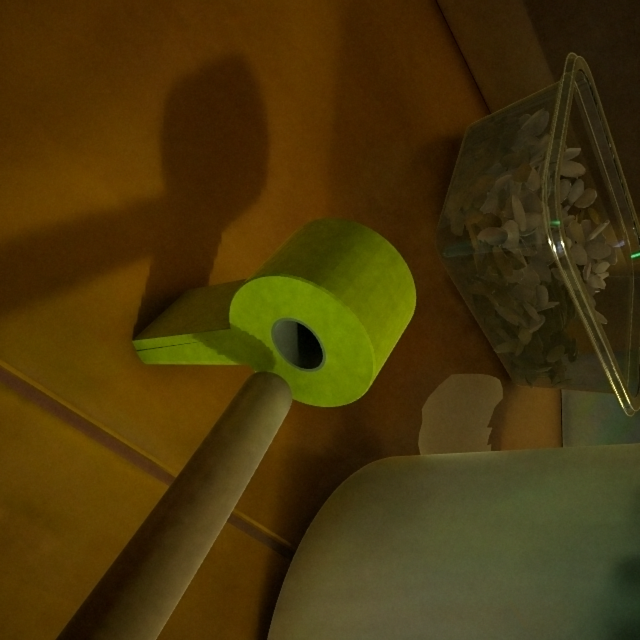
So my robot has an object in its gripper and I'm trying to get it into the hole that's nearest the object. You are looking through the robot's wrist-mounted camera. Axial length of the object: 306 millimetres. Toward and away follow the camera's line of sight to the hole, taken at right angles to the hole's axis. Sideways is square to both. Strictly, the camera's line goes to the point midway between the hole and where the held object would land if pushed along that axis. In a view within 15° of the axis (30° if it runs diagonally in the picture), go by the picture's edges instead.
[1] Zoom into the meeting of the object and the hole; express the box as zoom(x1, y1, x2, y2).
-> zoom(130, 260, 370, 500)
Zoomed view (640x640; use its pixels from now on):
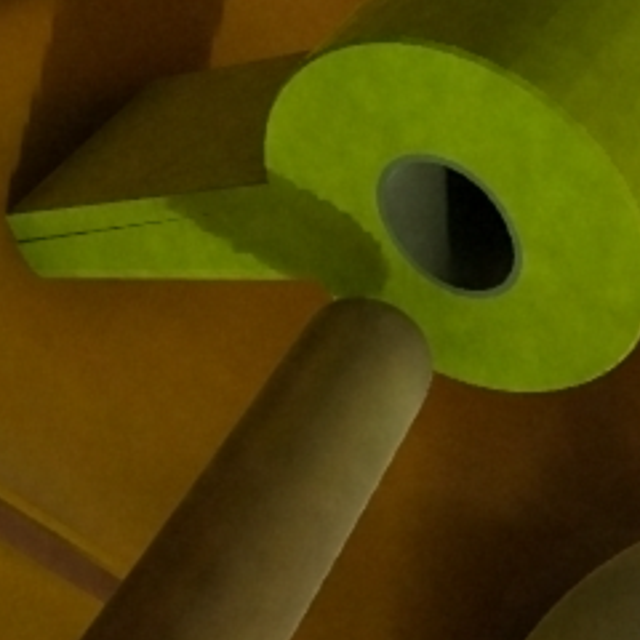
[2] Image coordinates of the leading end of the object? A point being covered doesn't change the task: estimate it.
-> (379, 339)
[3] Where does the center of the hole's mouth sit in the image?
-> (448, 227)
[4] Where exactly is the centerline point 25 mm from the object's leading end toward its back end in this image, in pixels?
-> (259, 532)
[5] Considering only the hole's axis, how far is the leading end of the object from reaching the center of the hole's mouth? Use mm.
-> 7 mm
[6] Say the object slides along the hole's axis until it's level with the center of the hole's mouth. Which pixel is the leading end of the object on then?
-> (417, 291)
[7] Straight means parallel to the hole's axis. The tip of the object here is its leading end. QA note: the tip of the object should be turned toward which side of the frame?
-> Right
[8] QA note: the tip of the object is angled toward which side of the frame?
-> Left
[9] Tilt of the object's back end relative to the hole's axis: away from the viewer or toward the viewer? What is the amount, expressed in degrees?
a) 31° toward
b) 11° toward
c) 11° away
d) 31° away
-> b
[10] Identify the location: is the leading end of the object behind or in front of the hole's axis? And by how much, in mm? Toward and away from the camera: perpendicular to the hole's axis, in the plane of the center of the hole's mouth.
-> behind, 9 mm
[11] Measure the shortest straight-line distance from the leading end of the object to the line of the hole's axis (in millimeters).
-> 9 mm
